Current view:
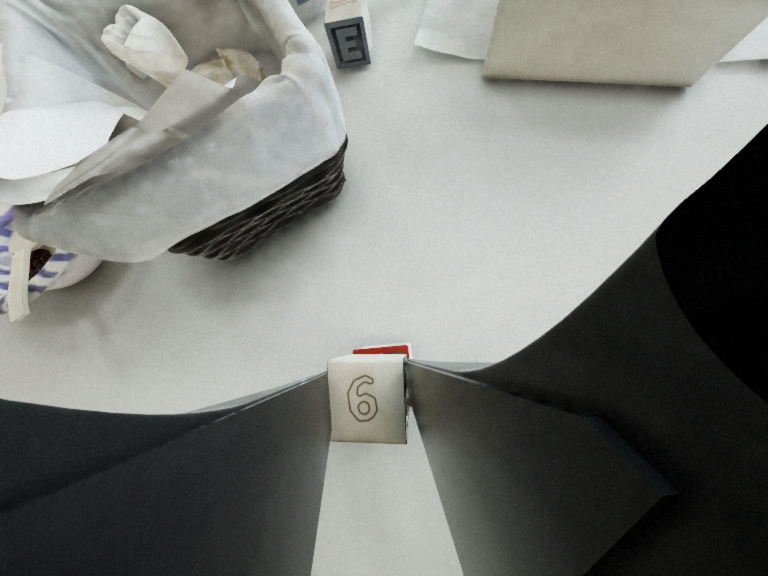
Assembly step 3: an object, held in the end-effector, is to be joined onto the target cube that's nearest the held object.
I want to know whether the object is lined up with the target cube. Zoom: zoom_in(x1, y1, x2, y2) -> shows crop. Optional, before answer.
zoom_in(300, 310, 460, 470)
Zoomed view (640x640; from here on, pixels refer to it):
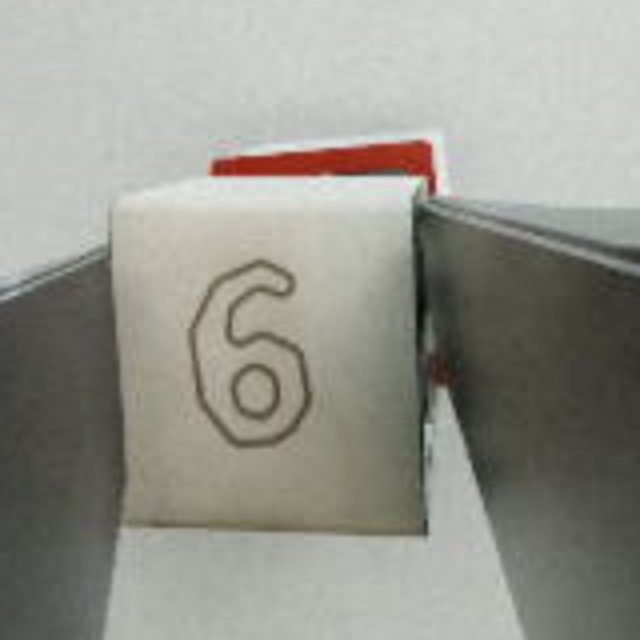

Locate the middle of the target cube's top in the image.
(328, 268)

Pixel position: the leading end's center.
(312, 298)

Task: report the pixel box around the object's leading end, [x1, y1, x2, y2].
[194, 173, 439, 430]

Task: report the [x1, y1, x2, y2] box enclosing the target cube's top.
[207, 137, 460, 400]

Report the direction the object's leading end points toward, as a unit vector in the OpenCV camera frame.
[0.14, 0.19, 0.97]

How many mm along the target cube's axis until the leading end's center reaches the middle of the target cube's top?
Hard to tell from nearly end-on: probably 0 to 13 mm. A side view would settle it.

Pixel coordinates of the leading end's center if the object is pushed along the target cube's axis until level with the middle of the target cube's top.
(315, 295)

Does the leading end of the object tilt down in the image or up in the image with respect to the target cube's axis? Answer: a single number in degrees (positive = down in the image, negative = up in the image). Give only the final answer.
0.3

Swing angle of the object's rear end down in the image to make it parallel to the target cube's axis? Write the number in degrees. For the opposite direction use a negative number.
0.3

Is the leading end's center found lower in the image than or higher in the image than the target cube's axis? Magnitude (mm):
Lower, 3.3 mm

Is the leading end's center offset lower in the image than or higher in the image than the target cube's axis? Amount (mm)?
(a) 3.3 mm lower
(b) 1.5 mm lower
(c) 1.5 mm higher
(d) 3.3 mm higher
a

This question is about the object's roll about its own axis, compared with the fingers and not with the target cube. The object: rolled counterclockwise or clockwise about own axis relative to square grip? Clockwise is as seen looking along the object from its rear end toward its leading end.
Clockwise

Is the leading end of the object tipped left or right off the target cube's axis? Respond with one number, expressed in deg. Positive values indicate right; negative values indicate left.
-0.6
